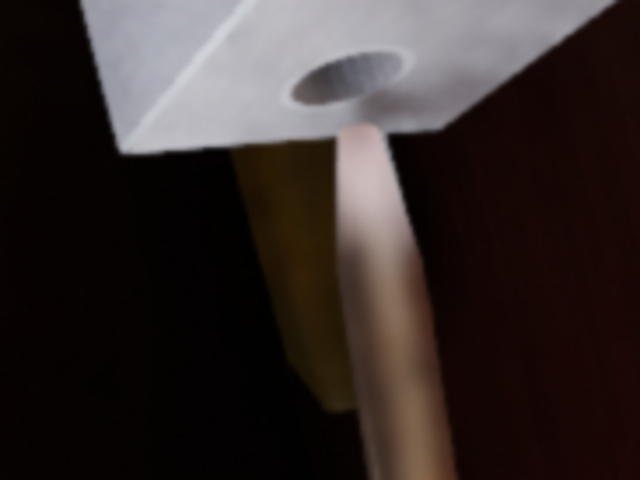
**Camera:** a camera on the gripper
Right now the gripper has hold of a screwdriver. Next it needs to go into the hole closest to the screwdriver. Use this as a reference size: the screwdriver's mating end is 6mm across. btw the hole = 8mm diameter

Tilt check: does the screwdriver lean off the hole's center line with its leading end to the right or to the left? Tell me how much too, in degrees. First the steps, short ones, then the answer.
Leading end at (357, 131)
20 mm back along its center line: (400, 403)
If it were straight, that would be at (442, 394)
The difference has a component of 42.1 px to the left
At about 14.4 px/mm, that's 42.1 / 14.4 = 2.9 mm
Its rear end leans asin(2.9 / 20) = 8° that way, so its leading end points to the right
Answer: Right, 8°
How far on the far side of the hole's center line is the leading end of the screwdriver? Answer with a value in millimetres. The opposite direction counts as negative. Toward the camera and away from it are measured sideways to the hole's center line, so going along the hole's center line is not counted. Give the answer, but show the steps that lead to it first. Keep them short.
Leading end at (357, 131), hole at (347, 79)
Gap along the axis ≈ 1.7 mm
Pushed straight in, it lands at (350, 110)
Its miss has a component of 30.9 px further from the camera
Scale that way ≈ 4.86 px/mm
Offset = 30.9 / 4.86 = 6.4 mm
Answer: 6.4
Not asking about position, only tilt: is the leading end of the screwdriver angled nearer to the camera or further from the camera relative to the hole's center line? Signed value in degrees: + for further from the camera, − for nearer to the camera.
1
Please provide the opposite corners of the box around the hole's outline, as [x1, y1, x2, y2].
[291, 51, 404, 105]
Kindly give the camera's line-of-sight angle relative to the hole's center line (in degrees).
69°
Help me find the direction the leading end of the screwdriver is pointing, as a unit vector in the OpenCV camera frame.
[-0.15, -0.98, 0.15]
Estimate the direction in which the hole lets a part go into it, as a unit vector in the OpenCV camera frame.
[-0.29, -0.95, 0.14]
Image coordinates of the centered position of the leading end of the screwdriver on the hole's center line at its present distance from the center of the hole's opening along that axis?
(355, 101)
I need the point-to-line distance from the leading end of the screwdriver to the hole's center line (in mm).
6.4 mm
